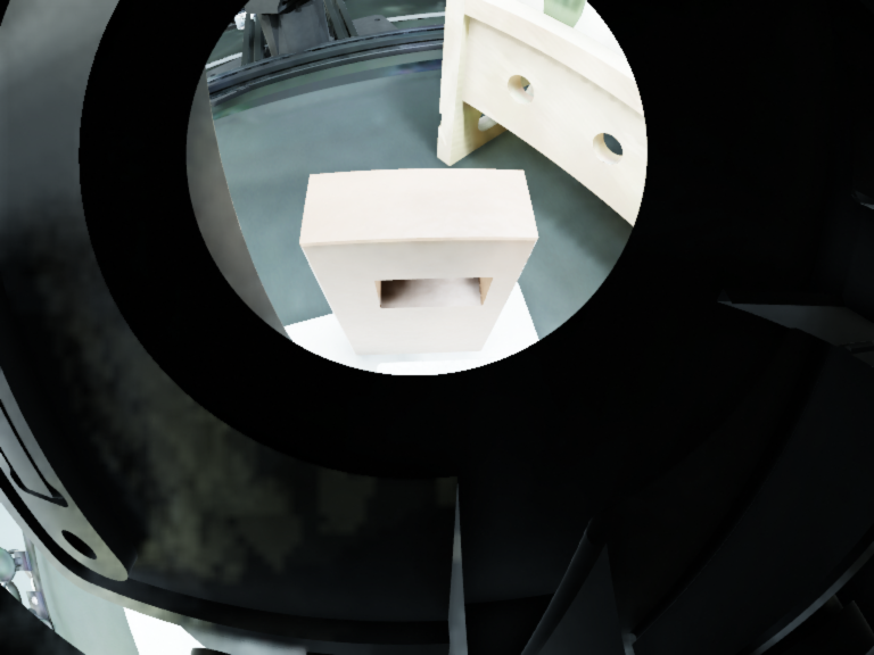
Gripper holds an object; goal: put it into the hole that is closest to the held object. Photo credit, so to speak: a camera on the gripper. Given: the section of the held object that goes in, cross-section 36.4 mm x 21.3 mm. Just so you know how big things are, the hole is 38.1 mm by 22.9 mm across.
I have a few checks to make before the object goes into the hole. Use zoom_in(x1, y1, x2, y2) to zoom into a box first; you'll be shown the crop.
zoom_in(340, 220, 550, 430)
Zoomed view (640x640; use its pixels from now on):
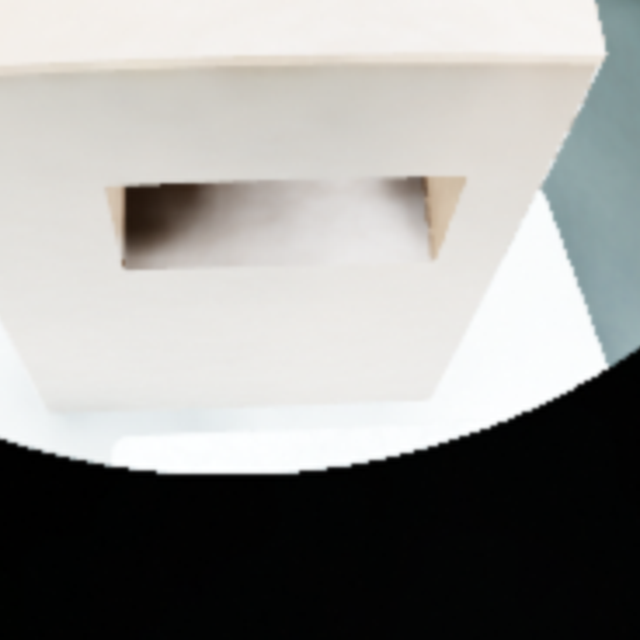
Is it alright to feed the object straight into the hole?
Not yet. Swing the object's rear end 7.9° away from the viewer, pivoting on its leading end. Move the object 3 mm away from the viewer. Then push it straight in.
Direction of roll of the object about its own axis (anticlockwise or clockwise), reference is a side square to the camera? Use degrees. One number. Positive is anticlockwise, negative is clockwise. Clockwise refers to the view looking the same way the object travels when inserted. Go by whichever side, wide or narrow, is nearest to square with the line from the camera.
-2.3
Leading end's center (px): (301, 467)
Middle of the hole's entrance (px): (283, 226)
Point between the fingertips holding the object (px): (295, 625)
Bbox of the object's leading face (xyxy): [111, 416, 492, 510]
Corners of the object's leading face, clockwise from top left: (111, 435), (492, 416), (461, 493), (135, 510)
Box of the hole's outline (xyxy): [104, 175, 468, 271]
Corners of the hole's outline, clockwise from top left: (104, 185), (468, 175), (435, 261), (123, 271)
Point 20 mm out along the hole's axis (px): (292, 395)
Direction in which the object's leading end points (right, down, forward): [-0.06, -0.88, 0.47]
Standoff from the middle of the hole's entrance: 29 mm
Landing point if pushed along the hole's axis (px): (287, 212)
